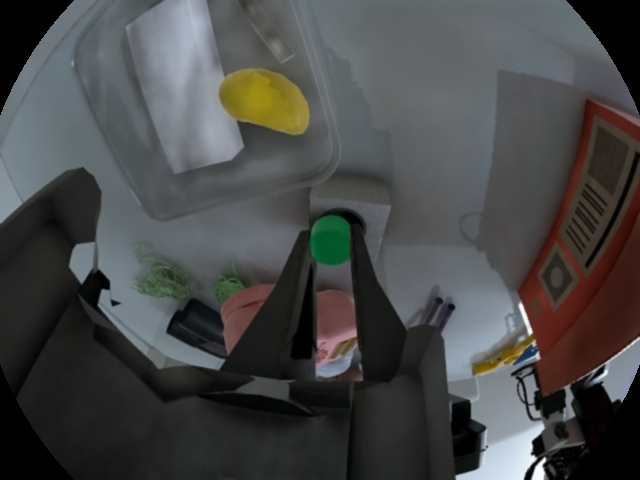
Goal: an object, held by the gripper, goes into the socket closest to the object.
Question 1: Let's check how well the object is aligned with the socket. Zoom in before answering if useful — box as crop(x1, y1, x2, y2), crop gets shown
crop(260, 150, 390, 280)
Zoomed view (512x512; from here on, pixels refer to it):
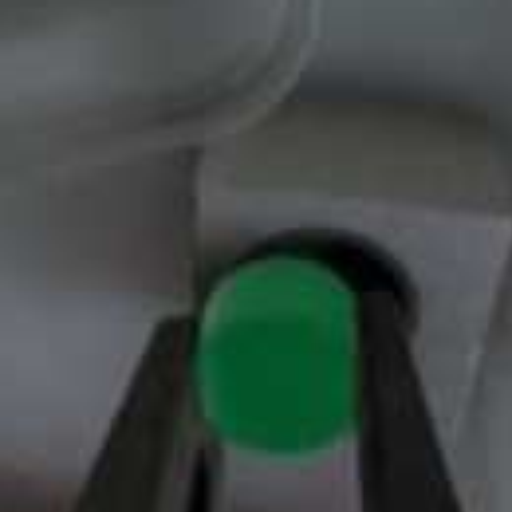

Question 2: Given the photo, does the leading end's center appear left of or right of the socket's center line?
Left

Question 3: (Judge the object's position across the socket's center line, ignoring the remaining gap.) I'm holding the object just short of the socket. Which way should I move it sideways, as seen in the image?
Right.

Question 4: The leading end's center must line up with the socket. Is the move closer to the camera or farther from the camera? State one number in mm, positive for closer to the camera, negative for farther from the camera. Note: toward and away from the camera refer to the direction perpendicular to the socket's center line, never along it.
0

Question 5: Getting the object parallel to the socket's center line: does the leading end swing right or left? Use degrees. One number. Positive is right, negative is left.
+0.3

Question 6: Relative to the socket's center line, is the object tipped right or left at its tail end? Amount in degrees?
0.3 degrees right
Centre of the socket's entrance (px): (319, 313)
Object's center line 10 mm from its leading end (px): (279, 377)
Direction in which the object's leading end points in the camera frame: [0.09, -0.59, 0.81]
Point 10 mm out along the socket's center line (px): (317, 366)
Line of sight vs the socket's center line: 40.4 degrees
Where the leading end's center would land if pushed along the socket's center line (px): (285, 311)
